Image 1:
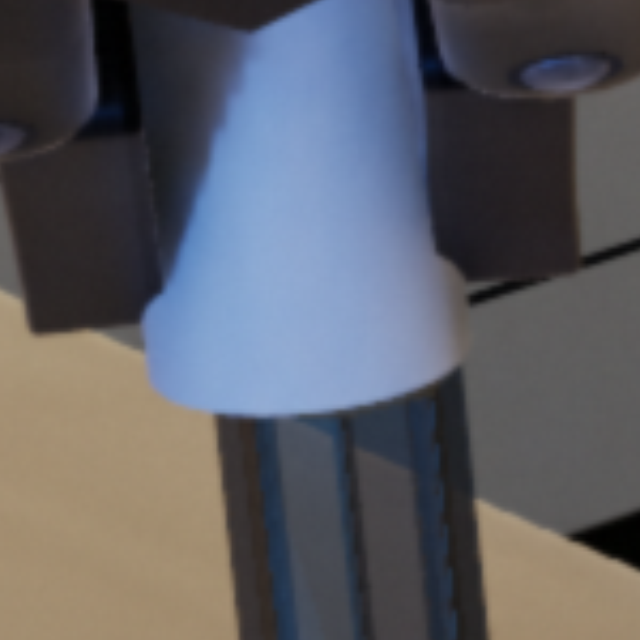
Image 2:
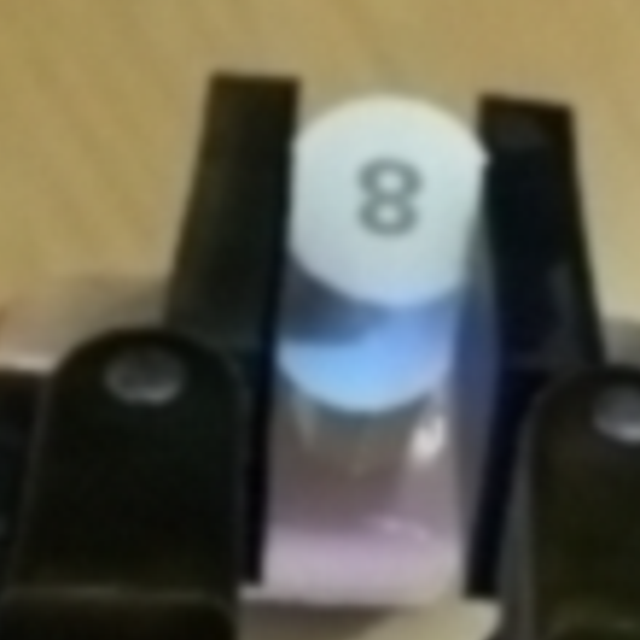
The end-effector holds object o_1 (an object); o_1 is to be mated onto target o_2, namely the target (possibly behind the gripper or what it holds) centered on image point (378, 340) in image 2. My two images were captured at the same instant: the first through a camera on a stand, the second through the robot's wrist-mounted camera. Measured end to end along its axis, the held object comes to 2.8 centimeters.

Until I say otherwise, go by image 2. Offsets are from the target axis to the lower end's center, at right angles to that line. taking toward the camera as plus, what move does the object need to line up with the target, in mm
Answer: +1.9 mm
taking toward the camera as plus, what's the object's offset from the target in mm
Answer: -1.9 mm
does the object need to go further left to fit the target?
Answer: no
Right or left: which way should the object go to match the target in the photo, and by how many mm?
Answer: Right, 1.7 mm
